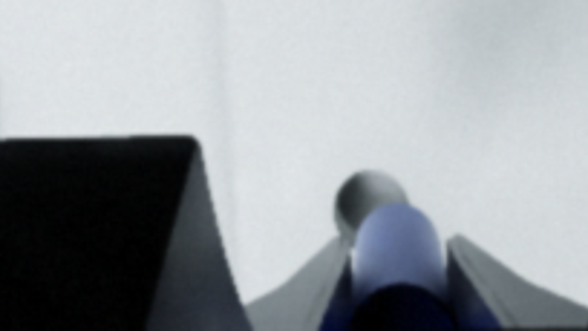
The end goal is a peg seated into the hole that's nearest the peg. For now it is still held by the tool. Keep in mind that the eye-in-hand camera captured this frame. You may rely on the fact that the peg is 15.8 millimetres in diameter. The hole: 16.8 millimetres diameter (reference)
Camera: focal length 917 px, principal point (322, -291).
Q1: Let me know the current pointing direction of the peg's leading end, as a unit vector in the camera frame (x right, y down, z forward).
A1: [0.06, 0.29, 0.96]

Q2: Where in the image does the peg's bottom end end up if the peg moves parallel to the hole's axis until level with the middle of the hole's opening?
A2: (394, 198)

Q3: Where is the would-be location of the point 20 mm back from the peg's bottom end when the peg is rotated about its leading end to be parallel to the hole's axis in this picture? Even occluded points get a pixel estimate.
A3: (401, 286)

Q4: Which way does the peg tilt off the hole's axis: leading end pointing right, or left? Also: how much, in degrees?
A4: 0°

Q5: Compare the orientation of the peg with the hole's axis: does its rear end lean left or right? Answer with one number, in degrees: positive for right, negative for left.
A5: 0

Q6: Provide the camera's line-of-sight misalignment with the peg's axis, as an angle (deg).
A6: 14

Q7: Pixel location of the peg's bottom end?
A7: (398, 249)

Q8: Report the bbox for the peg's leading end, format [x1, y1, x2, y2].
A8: [355, 202, 441, 298]

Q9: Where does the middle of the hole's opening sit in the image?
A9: (372, 211)

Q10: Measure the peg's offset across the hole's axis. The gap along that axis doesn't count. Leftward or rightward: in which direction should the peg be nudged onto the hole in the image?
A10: Leftward

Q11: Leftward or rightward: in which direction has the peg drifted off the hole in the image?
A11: Rightward

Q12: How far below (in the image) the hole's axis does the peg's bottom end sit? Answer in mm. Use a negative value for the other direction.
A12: -3
